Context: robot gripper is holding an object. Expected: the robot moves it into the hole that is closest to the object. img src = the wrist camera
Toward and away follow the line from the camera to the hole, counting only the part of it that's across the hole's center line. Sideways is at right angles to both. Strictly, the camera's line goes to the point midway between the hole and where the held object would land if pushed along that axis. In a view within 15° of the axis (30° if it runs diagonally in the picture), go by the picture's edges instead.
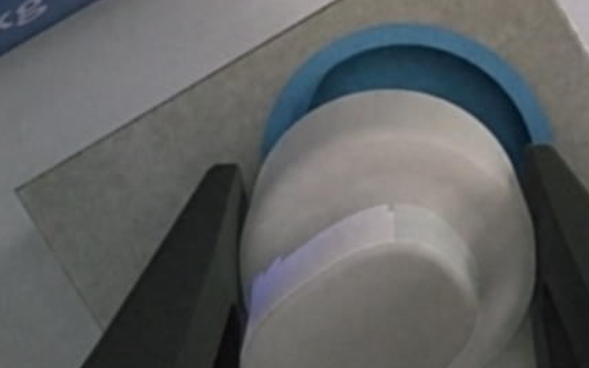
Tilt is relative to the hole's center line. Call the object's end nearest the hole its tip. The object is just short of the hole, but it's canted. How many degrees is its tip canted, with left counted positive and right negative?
+11°
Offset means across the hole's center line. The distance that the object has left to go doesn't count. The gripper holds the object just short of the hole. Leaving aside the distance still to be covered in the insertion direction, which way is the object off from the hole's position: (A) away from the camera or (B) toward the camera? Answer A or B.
A
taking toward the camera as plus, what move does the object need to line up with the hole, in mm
+2 mm
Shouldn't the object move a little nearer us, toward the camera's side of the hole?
Yes
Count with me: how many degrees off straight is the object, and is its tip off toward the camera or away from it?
4 degrees, toward the camera.
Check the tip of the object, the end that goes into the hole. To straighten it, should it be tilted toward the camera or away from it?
Away from it
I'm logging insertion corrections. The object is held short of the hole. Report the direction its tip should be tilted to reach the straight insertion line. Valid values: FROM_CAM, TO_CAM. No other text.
FROM_CAM
